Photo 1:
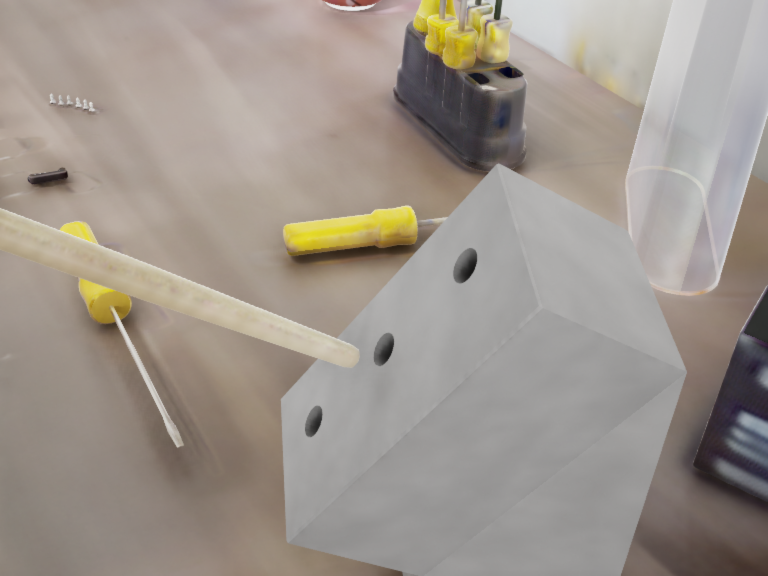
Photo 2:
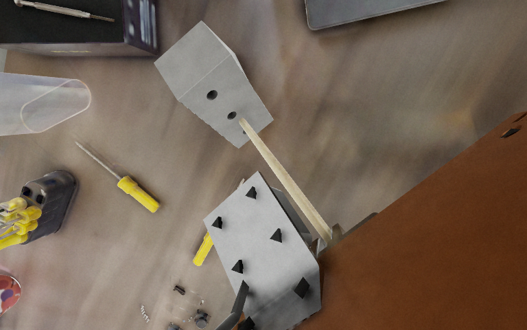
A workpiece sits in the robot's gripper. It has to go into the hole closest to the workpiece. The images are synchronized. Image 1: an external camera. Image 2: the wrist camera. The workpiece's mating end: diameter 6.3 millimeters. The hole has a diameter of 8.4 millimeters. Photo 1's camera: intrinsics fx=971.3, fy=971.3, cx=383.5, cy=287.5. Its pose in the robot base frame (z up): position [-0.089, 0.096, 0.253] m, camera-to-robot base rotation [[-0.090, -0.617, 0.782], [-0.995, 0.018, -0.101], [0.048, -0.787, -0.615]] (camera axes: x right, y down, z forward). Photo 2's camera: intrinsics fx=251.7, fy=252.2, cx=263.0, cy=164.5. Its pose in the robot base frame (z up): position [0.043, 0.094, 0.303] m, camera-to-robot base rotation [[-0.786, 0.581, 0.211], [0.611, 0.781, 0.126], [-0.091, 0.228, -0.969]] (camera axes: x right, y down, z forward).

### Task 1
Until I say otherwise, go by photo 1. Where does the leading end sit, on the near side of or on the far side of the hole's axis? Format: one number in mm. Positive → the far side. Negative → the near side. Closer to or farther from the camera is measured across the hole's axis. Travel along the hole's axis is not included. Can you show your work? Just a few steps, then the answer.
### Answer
Photo 1: leading end at (356, 359), hole at (383, 349)
Photo 2: leading end at (240, 119), hole at (231, 115)
Let g be the gap along the axis, d the offset away from photo 1's camera, and s the offset downward in photo 1
s ≈ 4.4 mm
In photo 1 it looks 5.1 mm out along the axis: 0.87 g + 0.49 d - 0.01 s = 5.1
In photo 2 it looks 3.9 mm across the axis (right is positive): -0.68 d + 0.73 s = 3.9
Solving: g = 6.5 mm, d = -1.0 mm
=> -1.0
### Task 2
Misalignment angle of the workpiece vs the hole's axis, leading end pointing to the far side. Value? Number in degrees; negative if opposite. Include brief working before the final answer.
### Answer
Leading end at (356, 359)
50 mm back along its center line: (158, 286)
If it were straight, that would be at (159, 286)
The difference has a component of 0.6 px to the far side
At about 1.32 px/mm, that's 0.6 / 1.32 = 0.5 mm
Its tail end leans asin(0.5 / 50) = 1° that way, so its leading end points to the near side
=> -1
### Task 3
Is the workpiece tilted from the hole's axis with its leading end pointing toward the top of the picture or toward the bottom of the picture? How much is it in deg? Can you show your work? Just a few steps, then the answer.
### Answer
Leading end at (356, 359)
50 mm back along its center line: (158, 286)
If it were straight, that would be at (159, 286)
The difference has a component of 0.1 px toward the top of the picture
At about 4.78 px/mm, that's 0.1 / 4.78 = 0.0 mm
Its tail end leans asin(0.0 / 50) = 0° that way
=> 0 degrees
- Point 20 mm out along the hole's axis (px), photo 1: (312, 322)
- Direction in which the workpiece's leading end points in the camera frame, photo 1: [0.82, 0.34, 0.46]
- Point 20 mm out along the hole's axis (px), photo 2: (244, 132)
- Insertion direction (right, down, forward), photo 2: [-0.54, -0.73, 0.41]
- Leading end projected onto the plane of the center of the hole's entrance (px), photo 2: (236, 114)
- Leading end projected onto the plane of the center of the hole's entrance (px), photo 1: (379, 367)
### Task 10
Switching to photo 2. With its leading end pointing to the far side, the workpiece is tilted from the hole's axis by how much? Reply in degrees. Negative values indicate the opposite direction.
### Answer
0
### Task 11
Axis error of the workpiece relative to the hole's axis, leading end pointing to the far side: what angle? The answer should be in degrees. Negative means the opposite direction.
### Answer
0
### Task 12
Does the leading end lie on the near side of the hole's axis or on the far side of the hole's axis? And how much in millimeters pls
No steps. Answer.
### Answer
Far side, 2.3 mm
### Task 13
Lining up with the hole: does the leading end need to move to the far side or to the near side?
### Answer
Near side
